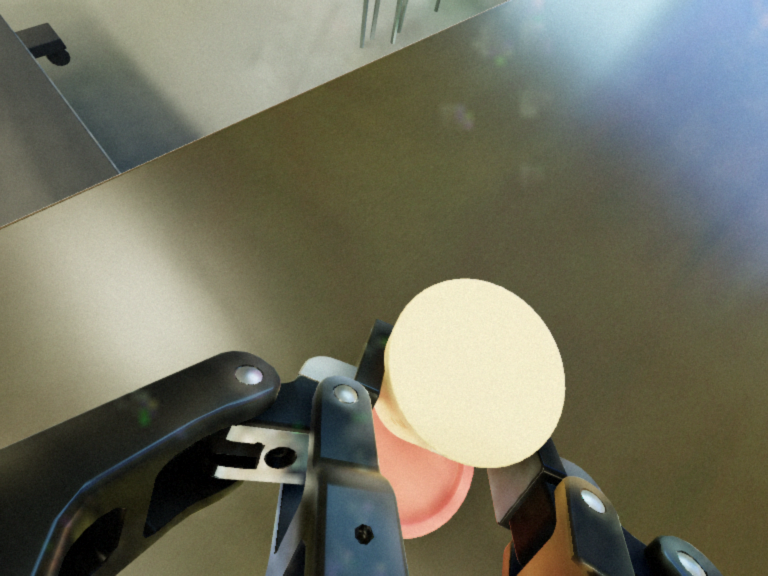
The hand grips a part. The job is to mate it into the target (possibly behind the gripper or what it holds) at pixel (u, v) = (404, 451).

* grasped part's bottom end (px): (420, 389)
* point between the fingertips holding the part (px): (438, 373)
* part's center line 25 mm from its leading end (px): (442, 380)
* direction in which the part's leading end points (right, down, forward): [-0.19, 0.38, 0.91]

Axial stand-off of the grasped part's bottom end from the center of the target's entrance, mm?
Hard to tell from nearly end-on: probably 0 to 7 mm. A look from the side would settle it.
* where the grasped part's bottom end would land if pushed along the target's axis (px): (418, 390)
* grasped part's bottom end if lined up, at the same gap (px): (406, 452)

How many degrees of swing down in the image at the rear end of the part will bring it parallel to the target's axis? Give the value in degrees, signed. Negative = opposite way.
3

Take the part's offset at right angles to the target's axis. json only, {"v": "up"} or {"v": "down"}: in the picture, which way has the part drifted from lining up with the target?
{"v": "up"}

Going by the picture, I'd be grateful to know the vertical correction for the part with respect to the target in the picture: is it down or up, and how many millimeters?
Down, 21.5 mm

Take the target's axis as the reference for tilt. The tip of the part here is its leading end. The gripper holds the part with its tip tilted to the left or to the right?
The tip is tilted to the left.

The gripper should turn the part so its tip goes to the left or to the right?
So the tip goes to the right.
